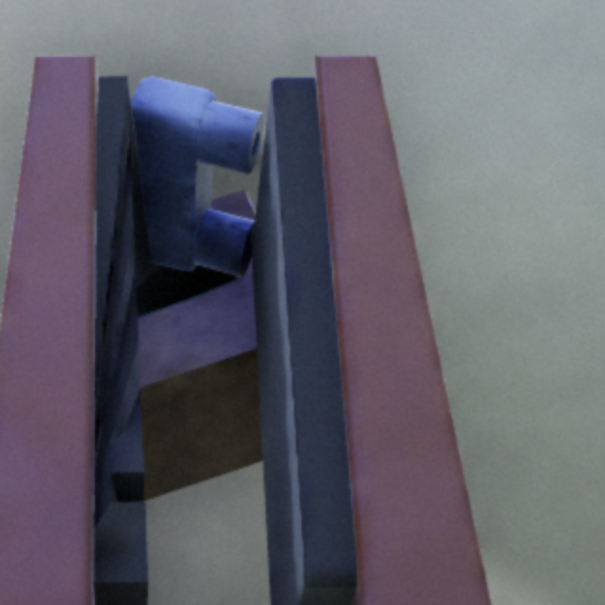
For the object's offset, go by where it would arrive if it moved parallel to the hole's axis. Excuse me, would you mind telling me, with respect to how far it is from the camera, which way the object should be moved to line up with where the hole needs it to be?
Farther from the camera

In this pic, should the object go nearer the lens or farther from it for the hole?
Farther

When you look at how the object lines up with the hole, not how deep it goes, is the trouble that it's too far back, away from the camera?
No

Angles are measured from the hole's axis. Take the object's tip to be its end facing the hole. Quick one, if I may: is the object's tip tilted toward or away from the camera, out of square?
Away

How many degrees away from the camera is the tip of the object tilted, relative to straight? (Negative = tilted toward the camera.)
6°

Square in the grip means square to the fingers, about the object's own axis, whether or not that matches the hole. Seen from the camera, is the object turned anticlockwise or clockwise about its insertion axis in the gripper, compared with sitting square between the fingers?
Clockwise

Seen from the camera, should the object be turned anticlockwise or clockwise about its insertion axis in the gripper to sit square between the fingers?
Anticlockwise

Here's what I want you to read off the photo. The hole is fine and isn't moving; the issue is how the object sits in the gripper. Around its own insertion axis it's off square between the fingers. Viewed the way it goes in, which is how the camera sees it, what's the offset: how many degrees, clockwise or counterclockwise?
19 degrees clockwise

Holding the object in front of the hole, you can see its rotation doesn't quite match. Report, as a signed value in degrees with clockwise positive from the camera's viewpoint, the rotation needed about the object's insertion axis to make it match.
-33 degrees

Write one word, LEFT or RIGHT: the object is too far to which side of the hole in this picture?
RIGHT

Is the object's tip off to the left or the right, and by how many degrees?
The left, 11°
